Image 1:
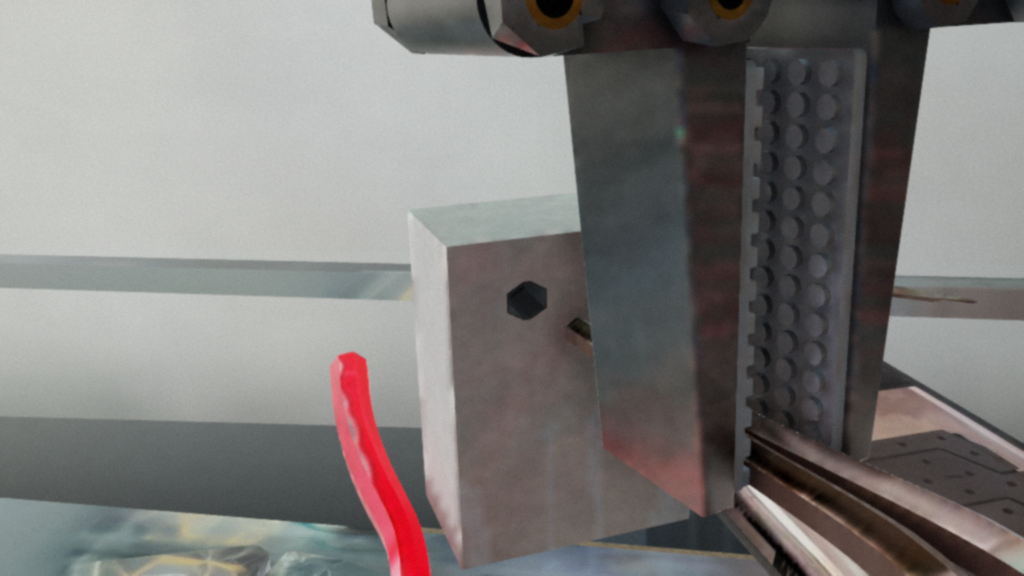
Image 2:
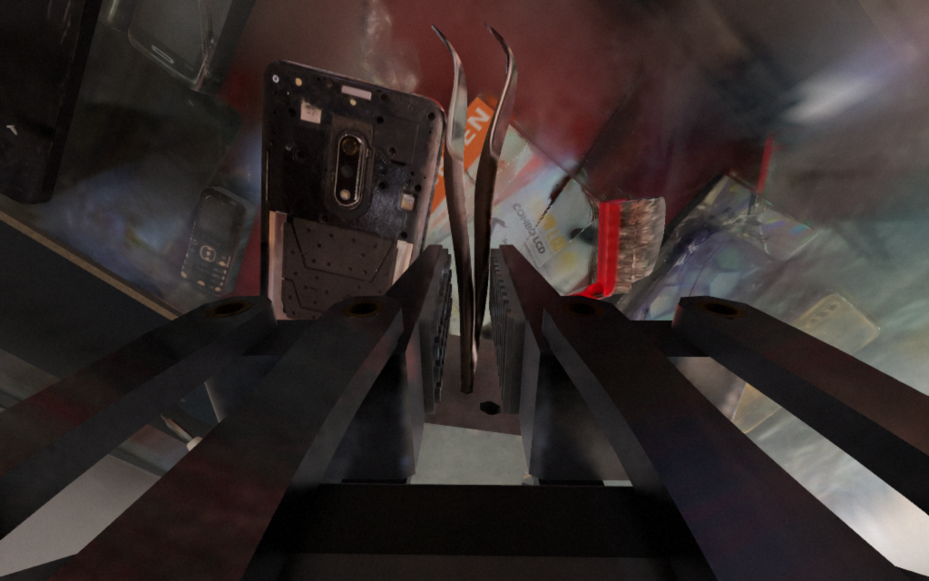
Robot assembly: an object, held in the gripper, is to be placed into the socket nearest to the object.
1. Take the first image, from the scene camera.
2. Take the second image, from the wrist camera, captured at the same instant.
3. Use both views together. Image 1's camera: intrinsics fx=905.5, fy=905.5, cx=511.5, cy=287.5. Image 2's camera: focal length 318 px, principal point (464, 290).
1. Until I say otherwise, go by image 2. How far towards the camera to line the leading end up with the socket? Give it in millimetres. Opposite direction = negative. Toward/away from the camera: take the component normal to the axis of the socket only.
5.1

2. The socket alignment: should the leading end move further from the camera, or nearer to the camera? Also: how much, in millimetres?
5.1 mm nearer

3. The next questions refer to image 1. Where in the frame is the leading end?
(577, 330)

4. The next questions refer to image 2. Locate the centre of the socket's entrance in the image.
(490, 407)

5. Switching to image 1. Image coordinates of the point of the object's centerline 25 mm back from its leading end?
(655, 380)

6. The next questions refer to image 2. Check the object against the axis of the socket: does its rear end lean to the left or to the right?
Left

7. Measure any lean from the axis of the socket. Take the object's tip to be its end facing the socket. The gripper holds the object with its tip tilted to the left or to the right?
The tip is tilted to the right.

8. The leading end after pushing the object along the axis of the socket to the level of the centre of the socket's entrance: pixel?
(466, 393)

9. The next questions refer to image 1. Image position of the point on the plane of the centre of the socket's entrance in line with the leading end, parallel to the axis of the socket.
(574, 328)

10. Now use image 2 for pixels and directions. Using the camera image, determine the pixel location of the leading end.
(466, 390)

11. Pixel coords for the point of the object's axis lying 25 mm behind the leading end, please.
(468, 331)

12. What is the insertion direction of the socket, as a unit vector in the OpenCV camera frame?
[-0.15, 0.93, 0.33]

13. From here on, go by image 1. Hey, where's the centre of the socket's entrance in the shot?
(527, 300)

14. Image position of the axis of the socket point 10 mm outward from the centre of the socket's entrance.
(547, 318)

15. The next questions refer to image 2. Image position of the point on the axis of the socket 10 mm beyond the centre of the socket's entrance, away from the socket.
(495, 385)
